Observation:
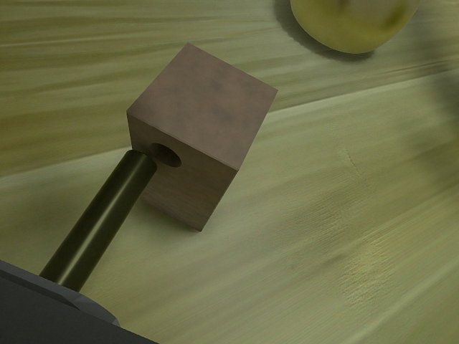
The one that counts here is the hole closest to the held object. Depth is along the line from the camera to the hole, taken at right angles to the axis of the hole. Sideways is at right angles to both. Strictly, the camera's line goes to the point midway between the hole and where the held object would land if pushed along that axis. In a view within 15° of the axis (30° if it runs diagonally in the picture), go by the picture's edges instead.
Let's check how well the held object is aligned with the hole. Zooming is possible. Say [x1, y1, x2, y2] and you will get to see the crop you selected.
[40, 110, 200, 270]
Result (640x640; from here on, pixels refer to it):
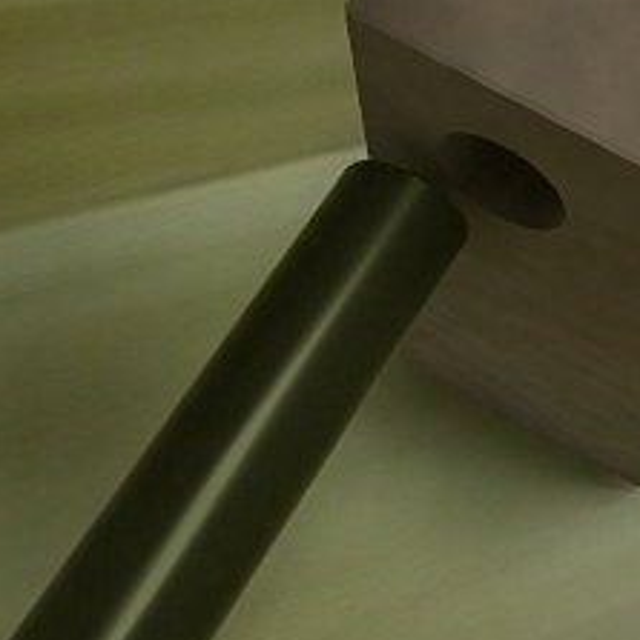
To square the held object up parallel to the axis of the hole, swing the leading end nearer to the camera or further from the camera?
nearer
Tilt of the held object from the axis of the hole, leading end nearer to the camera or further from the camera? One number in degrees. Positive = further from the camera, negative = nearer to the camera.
+5
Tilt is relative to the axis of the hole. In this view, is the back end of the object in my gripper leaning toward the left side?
No
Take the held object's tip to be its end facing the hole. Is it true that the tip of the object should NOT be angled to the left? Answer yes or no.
yes
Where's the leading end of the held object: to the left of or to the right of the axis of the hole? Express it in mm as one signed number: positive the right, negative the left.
-6.0
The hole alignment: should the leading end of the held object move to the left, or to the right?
right
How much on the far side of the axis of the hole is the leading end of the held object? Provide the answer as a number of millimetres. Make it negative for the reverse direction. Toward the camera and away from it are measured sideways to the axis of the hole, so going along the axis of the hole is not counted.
+8.6
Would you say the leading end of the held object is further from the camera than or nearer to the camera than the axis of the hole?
further
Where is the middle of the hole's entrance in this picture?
(500, 183)
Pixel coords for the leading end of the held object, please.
(410, 201)
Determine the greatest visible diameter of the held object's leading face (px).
141
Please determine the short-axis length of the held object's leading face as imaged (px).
62
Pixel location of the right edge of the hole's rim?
(561, 225)
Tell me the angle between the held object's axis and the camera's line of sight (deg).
63
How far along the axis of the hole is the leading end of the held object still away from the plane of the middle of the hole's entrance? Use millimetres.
3.2 mm
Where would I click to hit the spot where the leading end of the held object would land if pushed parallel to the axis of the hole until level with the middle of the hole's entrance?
(427, 177)
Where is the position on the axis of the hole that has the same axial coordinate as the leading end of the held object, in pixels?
(482, 208)
